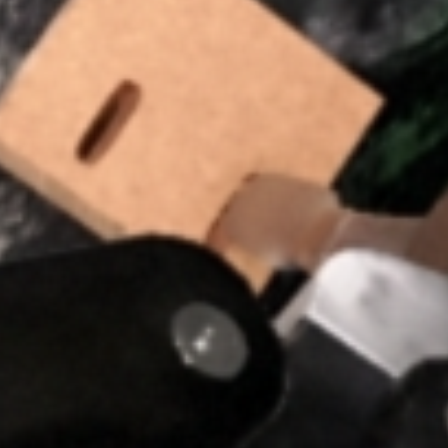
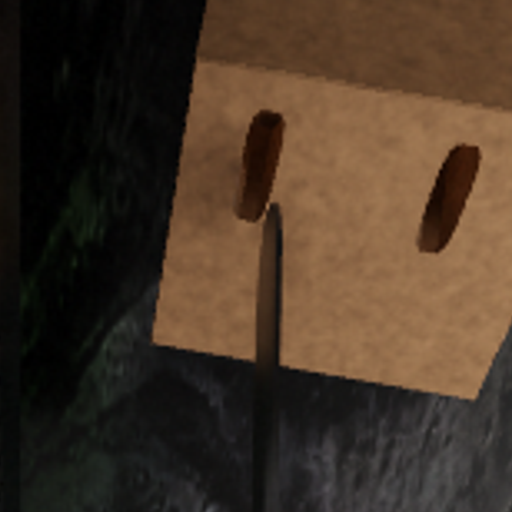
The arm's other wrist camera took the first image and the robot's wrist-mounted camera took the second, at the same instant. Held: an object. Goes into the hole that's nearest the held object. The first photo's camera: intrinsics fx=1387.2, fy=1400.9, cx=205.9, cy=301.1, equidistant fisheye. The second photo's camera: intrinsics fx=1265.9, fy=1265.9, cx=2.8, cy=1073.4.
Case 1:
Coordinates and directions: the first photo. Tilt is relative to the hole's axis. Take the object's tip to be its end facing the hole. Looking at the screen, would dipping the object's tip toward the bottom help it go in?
Yes

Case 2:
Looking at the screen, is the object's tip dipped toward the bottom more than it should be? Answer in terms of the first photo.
No

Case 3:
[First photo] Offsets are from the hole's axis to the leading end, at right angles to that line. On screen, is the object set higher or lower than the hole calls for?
higher

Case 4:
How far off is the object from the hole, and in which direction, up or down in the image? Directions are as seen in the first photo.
3.2 mm up

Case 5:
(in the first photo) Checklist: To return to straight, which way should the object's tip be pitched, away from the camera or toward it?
The tip should be pitched 10.3° toward the camera.

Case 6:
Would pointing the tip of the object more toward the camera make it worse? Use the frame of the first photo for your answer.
No

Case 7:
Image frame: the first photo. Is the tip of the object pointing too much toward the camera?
No

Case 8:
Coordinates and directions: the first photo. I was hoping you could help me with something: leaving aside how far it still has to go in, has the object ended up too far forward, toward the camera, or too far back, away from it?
forward

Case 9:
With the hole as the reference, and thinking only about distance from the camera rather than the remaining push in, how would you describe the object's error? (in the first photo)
Closer to the camera than the target

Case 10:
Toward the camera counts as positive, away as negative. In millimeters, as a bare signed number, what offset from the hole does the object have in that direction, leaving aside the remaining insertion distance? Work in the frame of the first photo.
2.6
